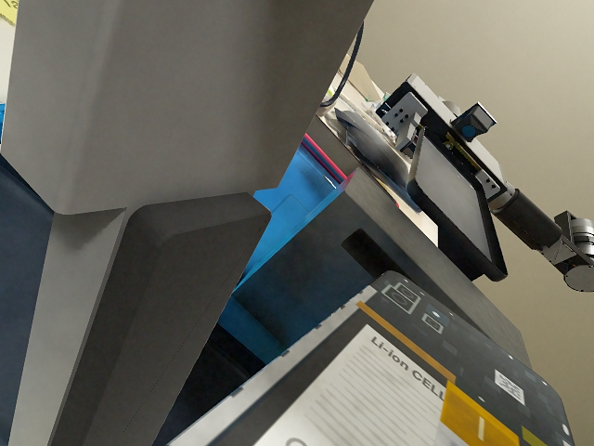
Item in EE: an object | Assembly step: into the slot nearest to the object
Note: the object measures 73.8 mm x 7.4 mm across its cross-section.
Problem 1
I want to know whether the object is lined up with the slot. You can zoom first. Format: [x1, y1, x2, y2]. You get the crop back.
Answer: [234, 86, 594, 446]
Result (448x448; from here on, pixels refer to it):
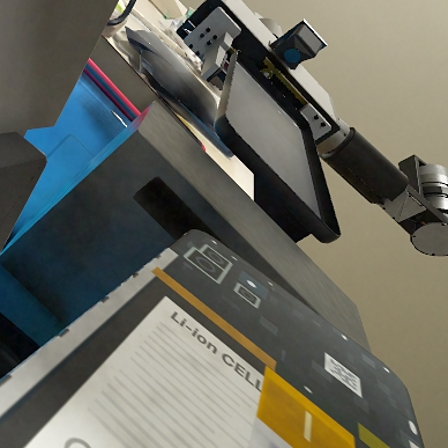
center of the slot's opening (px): (219, 261)
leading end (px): (285, 303)
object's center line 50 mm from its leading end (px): (267, 377)
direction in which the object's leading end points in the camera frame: [0.46, -0.09, 0.88]
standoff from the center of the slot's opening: 21 mm
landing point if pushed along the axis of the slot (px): (281, 267)
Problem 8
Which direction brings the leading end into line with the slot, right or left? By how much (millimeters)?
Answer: left, 21 mm
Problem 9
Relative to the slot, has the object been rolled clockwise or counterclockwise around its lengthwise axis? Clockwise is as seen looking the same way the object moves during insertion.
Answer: counterclockwise
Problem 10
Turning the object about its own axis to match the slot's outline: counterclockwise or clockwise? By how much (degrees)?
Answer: clockwise, 17°
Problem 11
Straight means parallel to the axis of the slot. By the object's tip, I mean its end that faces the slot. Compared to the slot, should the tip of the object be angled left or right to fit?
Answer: Left.
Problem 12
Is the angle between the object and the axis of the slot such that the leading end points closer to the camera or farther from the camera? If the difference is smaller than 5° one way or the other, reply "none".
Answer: farther
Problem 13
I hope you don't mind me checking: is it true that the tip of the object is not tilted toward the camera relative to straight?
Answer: Yes
